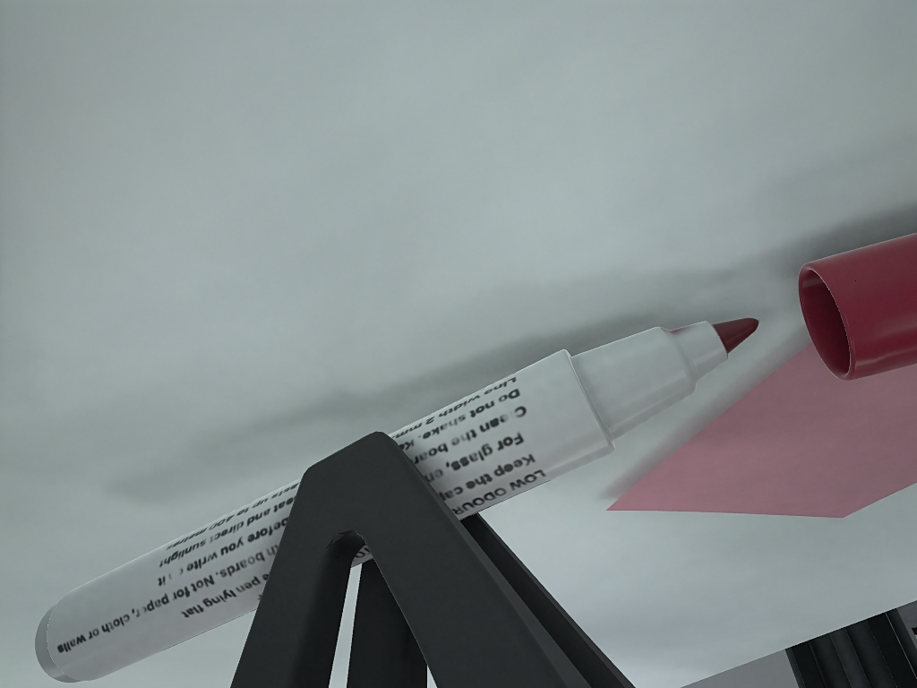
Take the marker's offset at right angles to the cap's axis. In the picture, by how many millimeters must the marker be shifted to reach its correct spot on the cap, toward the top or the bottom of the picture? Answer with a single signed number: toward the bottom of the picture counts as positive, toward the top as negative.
+2.4 mm
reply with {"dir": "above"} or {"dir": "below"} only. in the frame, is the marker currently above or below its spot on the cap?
{"dir": "above"}
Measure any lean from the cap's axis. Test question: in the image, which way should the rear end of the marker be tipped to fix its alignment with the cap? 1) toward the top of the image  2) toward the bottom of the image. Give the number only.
1
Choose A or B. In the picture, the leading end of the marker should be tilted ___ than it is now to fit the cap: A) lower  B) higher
A
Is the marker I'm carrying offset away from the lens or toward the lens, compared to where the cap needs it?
It's offset away from the lens.
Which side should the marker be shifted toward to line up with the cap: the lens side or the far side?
the lens side
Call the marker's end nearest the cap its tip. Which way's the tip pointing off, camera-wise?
Away from the camera.
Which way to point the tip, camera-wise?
Toward the camera.
